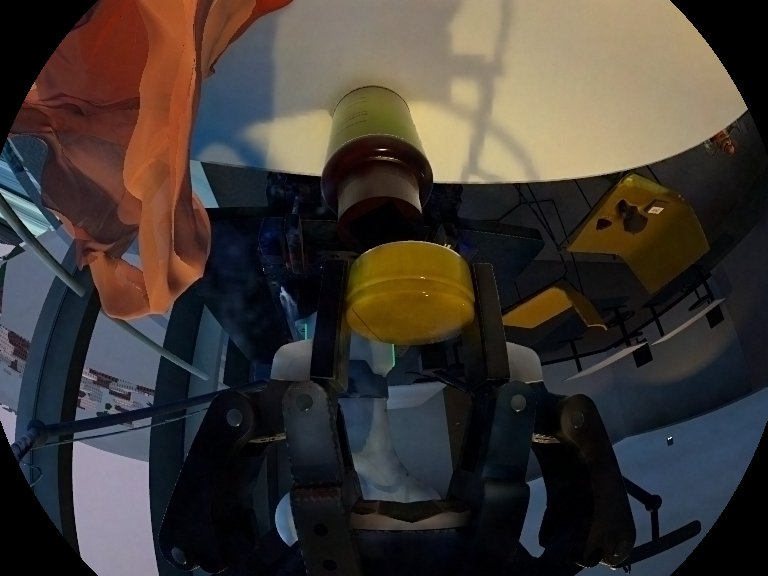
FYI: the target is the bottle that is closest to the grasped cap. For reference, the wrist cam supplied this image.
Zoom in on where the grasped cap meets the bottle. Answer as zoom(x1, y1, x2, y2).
zoom(310, 140, 530, 360)
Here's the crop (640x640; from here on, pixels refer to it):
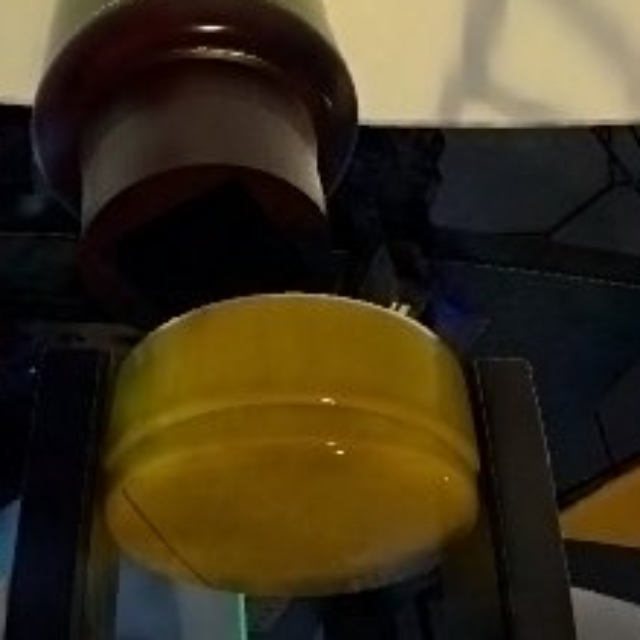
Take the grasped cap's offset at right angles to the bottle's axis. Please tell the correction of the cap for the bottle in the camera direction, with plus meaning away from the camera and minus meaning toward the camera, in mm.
-2 mm
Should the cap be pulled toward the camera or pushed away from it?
pulled
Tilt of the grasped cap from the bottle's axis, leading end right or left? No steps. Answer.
right
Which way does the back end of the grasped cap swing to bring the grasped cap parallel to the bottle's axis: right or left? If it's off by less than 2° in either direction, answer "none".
right
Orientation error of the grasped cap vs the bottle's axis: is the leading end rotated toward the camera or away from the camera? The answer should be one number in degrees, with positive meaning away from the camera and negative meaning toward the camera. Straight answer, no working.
-1
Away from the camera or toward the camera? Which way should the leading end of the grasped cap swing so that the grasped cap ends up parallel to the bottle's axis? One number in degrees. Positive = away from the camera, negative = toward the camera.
1
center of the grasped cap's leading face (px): (290, 407)
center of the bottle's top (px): (207, 261)
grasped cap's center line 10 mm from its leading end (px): (291, 486)
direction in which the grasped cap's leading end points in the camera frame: [0.04, -0.86, 0.51]
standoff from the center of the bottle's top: 22 mm
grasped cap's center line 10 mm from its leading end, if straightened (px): (301, 485)
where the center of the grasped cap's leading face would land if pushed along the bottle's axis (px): (269, 265)
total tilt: 6°
